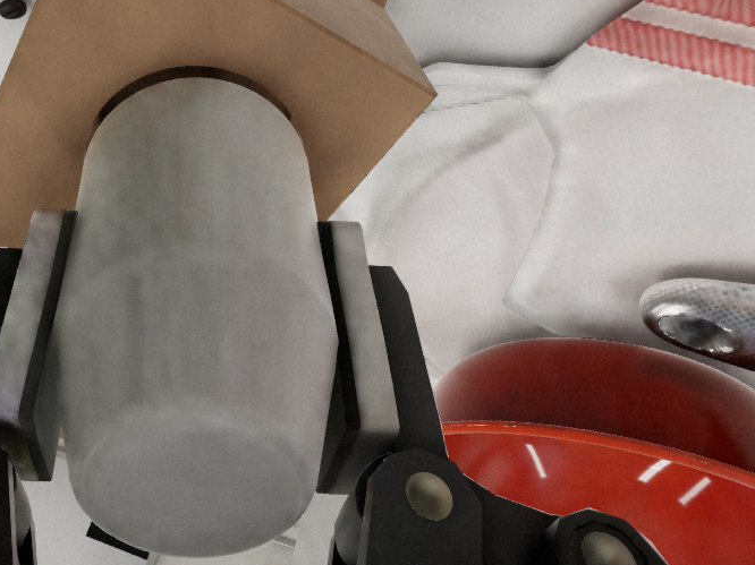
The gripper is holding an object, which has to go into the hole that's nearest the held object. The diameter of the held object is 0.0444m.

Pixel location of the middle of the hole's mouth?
[193, 169]

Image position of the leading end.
[195, 184]

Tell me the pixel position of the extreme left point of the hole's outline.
[84, 168]

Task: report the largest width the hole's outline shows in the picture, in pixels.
221 px

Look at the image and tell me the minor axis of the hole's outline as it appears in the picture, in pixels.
188 px

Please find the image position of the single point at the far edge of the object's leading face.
[194, 274]

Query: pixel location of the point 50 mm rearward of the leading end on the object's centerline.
[193, 362]

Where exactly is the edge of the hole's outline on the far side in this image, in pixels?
[192, 254]

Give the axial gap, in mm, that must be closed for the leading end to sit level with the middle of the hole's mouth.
10 mm

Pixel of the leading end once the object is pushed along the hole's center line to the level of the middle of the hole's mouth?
[195, 159]

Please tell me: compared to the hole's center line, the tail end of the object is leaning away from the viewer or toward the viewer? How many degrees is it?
toward, 5°

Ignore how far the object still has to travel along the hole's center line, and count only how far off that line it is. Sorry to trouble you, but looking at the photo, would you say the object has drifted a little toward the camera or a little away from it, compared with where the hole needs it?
toward

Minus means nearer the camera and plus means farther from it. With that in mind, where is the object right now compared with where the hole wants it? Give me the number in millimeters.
-3 mm

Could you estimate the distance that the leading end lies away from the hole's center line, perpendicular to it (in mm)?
3 mm
